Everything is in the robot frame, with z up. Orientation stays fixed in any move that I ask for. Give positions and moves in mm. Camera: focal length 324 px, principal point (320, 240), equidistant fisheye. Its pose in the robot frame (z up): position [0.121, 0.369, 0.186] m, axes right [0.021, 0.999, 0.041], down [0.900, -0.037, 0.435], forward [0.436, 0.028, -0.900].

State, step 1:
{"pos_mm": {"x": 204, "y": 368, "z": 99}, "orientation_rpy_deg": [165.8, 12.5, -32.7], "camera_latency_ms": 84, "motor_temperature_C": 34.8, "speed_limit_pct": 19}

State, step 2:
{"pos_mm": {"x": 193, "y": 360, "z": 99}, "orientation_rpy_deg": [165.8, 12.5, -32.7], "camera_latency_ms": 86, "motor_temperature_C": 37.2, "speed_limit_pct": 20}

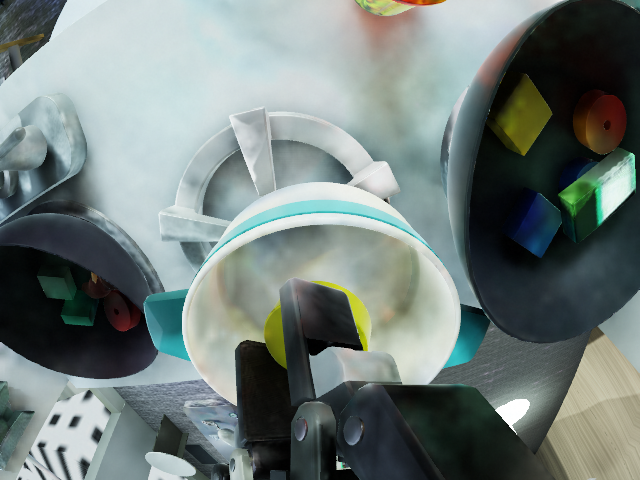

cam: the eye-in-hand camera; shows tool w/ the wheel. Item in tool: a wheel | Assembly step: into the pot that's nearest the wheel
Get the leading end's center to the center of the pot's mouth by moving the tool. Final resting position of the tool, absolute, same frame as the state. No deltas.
{"x": 215, "y": 360, "z": 93}

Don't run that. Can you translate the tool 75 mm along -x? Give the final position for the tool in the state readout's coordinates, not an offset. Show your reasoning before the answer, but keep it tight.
Now at {"x": 193, "y": 360, "z": 99}
Move by {"x": -75, "y": 0, "z": 0}
x: 193 - 75 = 118
y: 360 + 0 = 360
z: 99 + 0 = 99
Final answer: {"x": 118, "y": 360, "z": 99}

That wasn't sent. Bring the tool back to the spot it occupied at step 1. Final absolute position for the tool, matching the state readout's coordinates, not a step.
{"x": 204, "y": 368, "z": 99}
